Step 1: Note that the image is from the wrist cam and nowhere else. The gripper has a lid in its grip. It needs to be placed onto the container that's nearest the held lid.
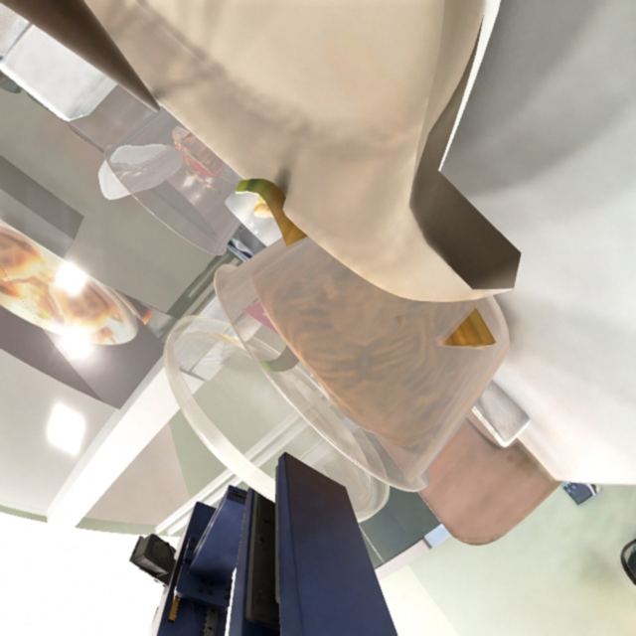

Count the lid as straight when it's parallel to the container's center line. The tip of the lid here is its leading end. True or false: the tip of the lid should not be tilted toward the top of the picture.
True
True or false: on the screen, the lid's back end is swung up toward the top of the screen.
False
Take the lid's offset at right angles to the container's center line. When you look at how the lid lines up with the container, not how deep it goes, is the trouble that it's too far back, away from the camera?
Yes
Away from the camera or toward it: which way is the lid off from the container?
away
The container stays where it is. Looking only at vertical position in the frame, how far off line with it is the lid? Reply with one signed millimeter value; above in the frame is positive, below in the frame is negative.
+1.2 mm
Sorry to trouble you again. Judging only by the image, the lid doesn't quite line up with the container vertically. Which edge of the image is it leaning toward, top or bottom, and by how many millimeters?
Top, 1.2 mm
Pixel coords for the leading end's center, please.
(290, 403)
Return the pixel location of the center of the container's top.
(327, 372)
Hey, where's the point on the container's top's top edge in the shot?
(233, 271)
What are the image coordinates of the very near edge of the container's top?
(291, 407)
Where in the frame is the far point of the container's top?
(341, 358)
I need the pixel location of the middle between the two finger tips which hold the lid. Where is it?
(297, 491)
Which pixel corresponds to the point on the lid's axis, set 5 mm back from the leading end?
(284, 410)
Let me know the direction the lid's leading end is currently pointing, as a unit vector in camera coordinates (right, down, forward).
[0.65, -0.76, -0.09]
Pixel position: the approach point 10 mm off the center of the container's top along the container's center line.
(311, 388)
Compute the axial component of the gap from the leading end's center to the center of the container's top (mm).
25.6
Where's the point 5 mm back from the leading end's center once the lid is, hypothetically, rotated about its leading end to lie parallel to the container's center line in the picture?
(283, 409)
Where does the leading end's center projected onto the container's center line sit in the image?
(286, 410)
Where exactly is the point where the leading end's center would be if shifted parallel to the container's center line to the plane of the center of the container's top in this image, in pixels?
(329, 367)
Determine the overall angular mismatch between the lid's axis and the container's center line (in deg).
5
